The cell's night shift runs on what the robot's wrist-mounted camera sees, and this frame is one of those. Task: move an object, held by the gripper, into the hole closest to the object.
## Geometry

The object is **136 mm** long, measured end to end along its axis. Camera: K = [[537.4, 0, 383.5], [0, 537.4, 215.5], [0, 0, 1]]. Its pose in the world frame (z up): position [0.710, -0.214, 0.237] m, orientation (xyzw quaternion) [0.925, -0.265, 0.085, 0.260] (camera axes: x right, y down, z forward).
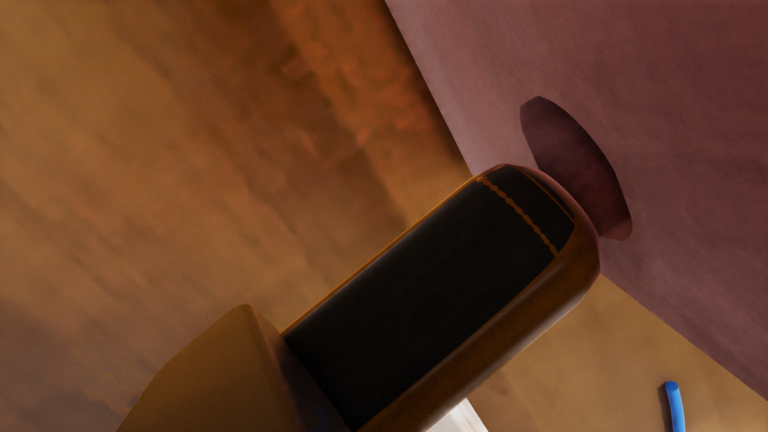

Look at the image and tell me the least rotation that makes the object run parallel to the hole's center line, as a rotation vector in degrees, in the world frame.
[0, -4, -6]
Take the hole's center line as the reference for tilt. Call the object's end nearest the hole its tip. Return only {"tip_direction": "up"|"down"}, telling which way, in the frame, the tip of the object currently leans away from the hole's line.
{"tip_direction": "up"}
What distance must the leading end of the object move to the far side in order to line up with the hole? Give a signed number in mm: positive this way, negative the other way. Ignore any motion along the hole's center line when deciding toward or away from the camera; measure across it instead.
2.9
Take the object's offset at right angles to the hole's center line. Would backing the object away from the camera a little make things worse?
No
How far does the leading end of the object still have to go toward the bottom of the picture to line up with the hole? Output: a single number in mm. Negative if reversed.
-2.5
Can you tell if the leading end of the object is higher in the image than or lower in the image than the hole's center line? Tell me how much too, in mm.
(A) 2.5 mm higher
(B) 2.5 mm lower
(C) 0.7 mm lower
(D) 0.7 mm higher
B
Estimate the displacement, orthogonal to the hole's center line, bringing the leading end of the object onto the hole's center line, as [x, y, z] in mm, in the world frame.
[0.0, 0.1, -3.8]
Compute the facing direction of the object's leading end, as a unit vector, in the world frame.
[0.99, 0.10, -0.06]
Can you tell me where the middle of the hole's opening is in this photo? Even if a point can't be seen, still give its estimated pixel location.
(571,170)
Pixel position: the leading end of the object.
(565,203)
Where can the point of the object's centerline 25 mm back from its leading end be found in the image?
(368,364)
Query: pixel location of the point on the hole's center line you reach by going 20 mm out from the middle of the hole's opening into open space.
(409,273)
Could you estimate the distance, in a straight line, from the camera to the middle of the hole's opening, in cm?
6.0 cm
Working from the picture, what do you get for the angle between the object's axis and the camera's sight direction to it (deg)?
73.9°
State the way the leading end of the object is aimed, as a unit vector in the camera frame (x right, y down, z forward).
[0.77, -0.63, 0.02]
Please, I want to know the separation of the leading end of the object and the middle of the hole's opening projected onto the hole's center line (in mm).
3.4 mm
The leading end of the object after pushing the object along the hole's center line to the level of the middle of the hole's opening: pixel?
(593,185)
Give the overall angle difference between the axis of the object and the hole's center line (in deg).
6.7°
